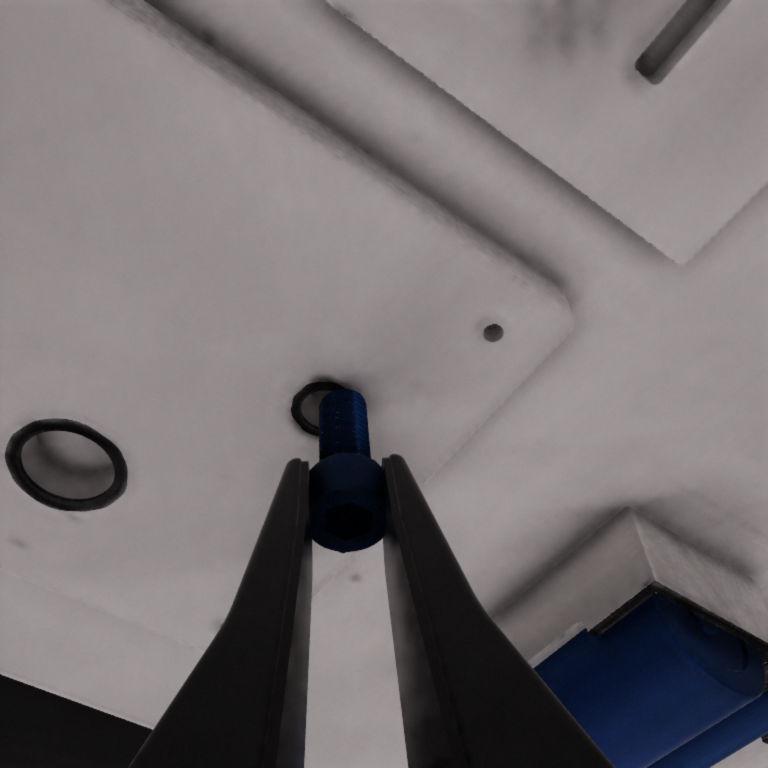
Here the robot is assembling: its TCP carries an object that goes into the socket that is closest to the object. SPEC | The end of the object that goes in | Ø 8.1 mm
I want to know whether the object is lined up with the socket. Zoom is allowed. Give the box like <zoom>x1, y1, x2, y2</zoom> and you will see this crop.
<zoom>250, 330, 450, 530</zoom>
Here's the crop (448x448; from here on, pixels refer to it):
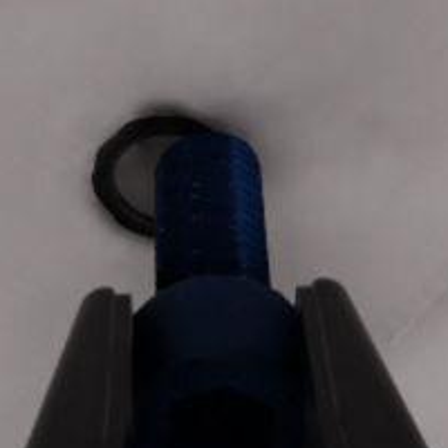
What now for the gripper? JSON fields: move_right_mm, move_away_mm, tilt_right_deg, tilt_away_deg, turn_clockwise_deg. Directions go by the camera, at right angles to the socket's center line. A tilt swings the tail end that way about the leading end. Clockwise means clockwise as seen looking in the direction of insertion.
{"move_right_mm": -2.9, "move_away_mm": 2.6, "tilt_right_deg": -4, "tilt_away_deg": 0, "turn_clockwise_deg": 0}
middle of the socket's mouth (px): [169, 181]
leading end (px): [207, 170]
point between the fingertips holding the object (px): [204, 310]
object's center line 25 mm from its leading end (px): [218, 394]
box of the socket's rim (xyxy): [113, 135, 225, 225]
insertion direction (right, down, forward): [0.00, -0.56, 0.83]
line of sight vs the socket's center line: 36 degrees
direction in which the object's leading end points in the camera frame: [-0.07, -0.56, 0.82]
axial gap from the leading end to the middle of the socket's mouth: 2 mm
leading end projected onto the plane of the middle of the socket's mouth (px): [208, 157]
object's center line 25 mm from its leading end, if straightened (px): [192, 395]
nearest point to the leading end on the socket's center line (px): [168, 194]
